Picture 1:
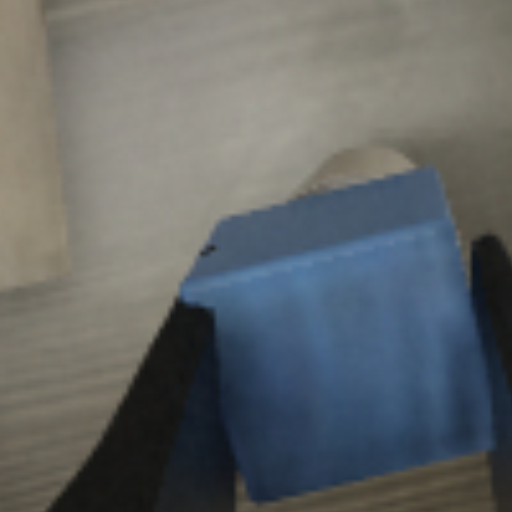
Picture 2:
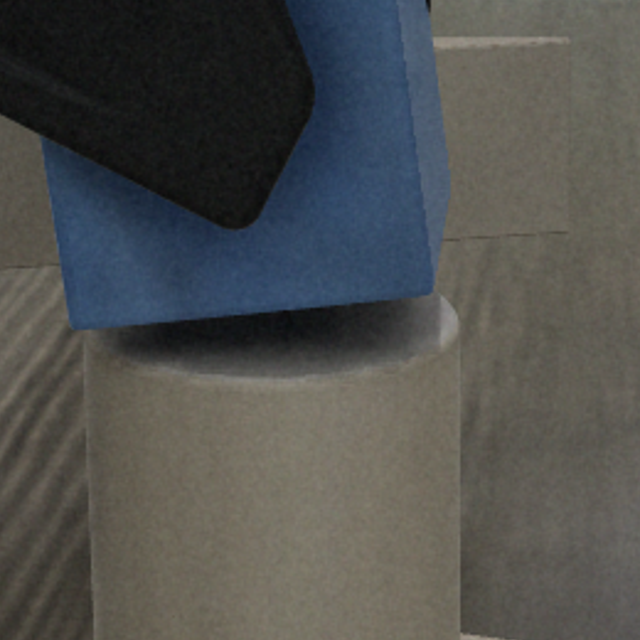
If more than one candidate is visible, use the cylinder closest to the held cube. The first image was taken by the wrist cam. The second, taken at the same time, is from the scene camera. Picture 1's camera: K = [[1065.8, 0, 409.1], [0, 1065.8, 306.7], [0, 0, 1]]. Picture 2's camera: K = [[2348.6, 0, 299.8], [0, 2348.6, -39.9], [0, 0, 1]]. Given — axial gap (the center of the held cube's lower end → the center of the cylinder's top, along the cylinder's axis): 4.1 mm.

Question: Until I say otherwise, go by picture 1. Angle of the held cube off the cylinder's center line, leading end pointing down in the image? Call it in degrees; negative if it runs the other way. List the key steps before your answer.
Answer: Leading end at (352,287)
20 mm back along its center line: (349,339)
If it were straight, that would be at (348,317)
The difference has a component of 22.0 px down in the image
At about 8.49 px/mm, that's 22.0 / 8.49 = 2.6 mm
Its back end leans asin(2.6 / 20) = 7° that way, so its leading end points up in the image
Answer: -7

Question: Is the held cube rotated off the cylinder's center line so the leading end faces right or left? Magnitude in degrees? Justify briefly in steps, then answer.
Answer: Leading end at (352,287)
20 mm back along its center line: (349,339)
If it were straight, that would be at (348,317)
The difference has a component of 1.1 px right
At about 8.68 px/mm, that's 1.1 / 8.68 = 0.1 mm
Its back end leans asin(0.1 / 20) = 0° that way
Answer: 0°

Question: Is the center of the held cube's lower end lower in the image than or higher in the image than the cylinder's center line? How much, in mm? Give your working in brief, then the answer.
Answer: Leading end at (352,287), cylinder at (359,281)
Gap along the axis ≈ 4.1 mm
Pushed straight on, it lands at (353,282)
Its miss has a component of 0.9 px down in the image
Scale that way ≈ 7.19 px/mm
Offset = 0.9 / 7.19 = 0.1 mm
Answer: lower, 0.1 mm
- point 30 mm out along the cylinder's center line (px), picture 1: (352,326)
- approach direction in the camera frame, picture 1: [-0.02, -0.19, 0.98]
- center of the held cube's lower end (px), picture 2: (273,257)
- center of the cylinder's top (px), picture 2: (272,310)
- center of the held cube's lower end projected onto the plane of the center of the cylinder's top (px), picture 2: (273,307)
